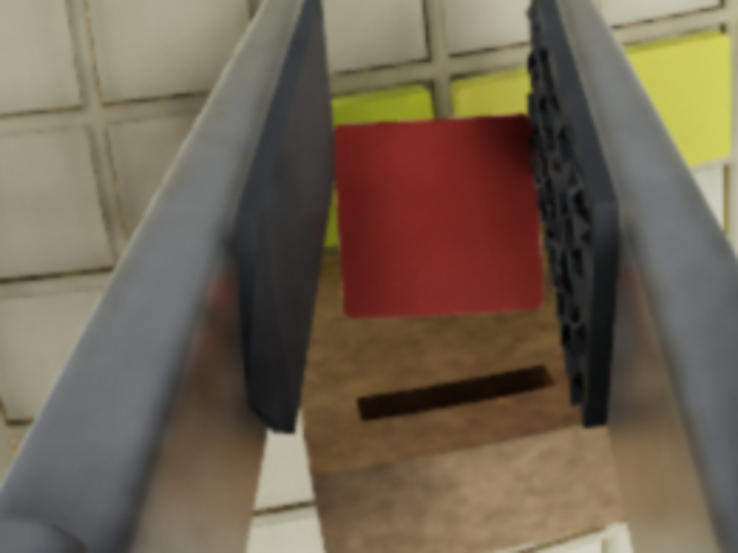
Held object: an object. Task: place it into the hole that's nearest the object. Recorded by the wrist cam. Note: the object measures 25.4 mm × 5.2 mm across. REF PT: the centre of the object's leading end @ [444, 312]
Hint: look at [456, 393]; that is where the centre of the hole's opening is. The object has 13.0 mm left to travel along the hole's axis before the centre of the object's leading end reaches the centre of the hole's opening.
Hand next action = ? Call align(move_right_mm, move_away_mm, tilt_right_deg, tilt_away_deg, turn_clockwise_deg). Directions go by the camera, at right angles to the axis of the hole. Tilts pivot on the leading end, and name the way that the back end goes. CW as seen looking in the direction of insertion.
align(0.5, -0.2, -1, -18, -13)
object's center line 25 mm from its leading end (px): [432, 122]
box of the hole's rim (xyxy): [355, 364, 556, 421]
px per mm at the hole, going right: 7.6
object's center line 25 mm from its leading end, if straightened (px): [428, 133]
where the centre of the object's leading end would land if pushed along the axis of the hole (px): [452, 393]
